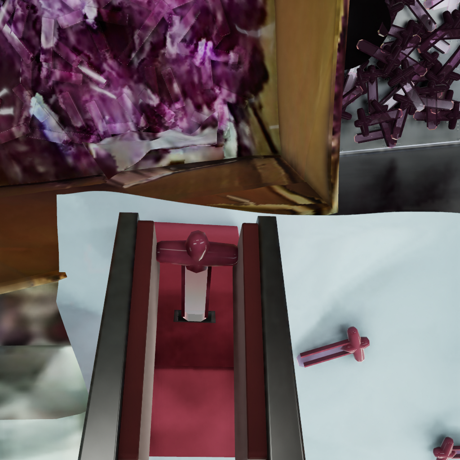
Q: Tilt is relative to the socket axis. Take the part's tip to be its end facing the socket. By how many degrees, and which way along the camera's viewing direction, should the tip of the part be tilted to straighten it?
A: 25° toward the camera

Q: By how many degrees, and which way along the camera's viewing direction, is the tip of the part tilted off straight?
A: 25° away from the camera

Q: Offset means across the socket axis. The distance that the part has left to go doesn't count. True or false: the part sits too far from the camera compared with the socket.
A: False

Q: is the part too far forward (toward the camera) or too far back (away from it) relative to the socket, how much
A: too far forward, 3.2 mm
